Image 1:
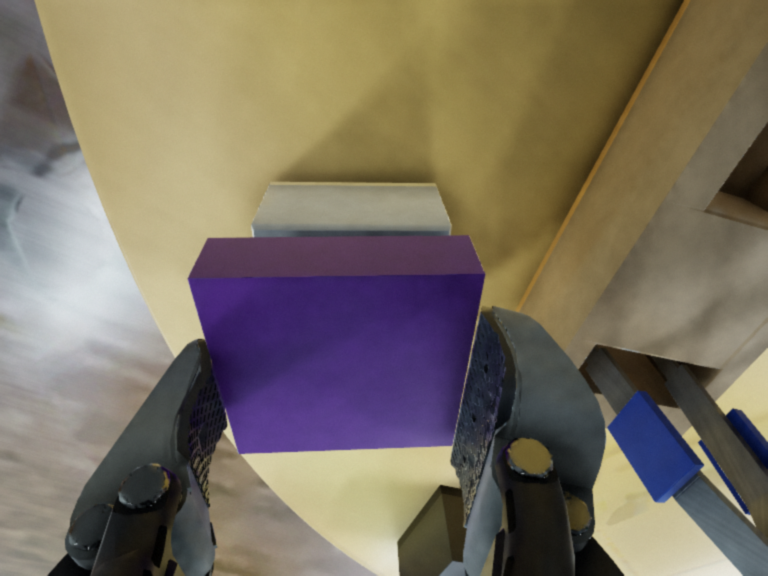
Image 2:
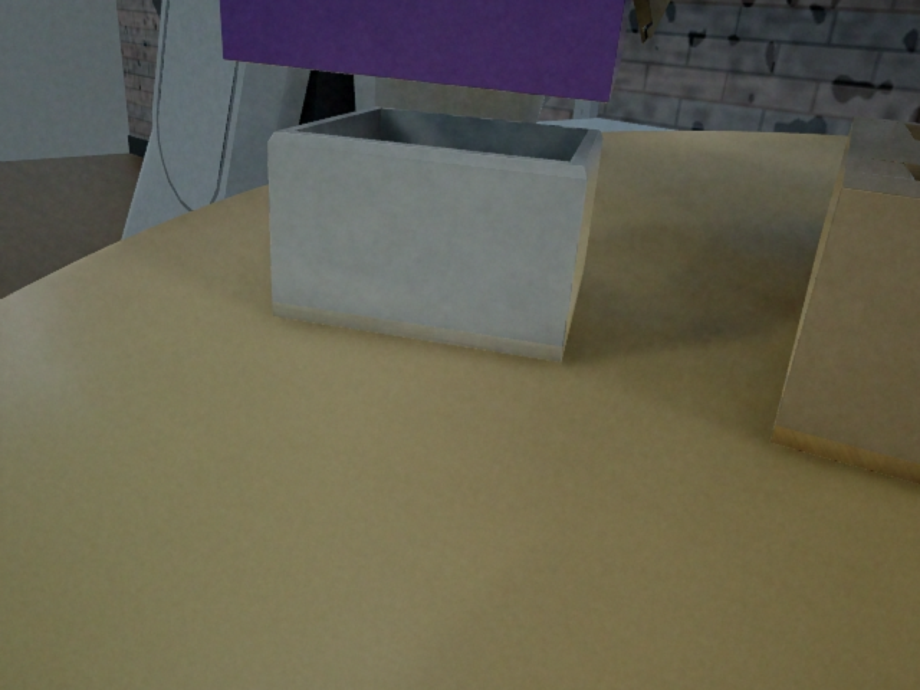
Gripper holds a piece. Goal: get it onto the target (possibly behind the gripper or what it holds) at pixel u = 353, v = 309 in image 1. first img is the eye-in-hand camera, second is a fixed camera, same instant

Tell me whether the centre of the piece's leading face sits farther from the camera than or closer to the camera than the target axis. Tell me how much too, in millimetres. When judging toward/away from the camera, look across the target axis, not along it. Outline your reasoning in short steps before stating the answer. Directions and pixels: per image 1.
Image 1: leading end at (344, 332), target at (353, 309)
Image 2: leading end at (452, 63), target at (458, 130)
Let g be the gap along the axis, d the offset away from image 1's camera, and s the offset to the right in image 1
s ≈ -2.5 mm
In image 1 it looks 7.0 mm out along the axis: 0.59 g + 0.81 d + 0.01 s = 7.0
In image 2 it looks 13.0 mm out along the axis: 0.99 g - 0.12 d - 0.03 s = 13.0
Solving: g = 13.0 mm, d = -0.8 mm
Final answer: 0.8 mm closer
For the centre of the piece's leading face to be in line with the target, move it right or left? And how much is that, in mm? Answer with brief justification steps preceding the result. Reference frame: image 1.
Leading end at (344, 332), target at (353, 309)
Gap along the axis ≈ 12.9 mm
Pushed straight on, it lands at (345, 307)
Its miss has a component of 7.9 px left
Scale that way ≈ 3.13 px/mm
Offset = 7.9 / 3.13 = 2.5 mm
Final answer: 2.5 mm right
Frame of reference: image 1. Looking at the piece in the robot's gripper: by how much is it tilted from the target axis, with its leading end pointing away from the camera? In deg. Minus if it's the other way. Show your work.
Leading end at (344, 332)
10 mm back along its center line: (344, 357)
If it were straight, that would be at (343, 355)
The difference has a component of 1.5 px farther from the camera
At about 2.7 px/mm, that's 1.5 / 2.7 = 0.6 mm
Its tail end leans asin(0.6 / 10) = 3° that way, so its leading end points closer to the camera
Final answer: -3
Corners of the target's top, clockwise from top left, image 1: (250, 227), (452, 228), (434, 373), (272, 375)
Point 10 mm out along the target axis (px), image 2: (462, 79)
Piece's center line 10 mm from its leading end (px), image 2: (456, 9)
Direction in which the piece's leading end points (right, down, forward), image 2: [-0.08, 0.89, 0.45]
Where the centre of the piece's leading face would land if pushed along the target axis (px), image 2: (448, 128)
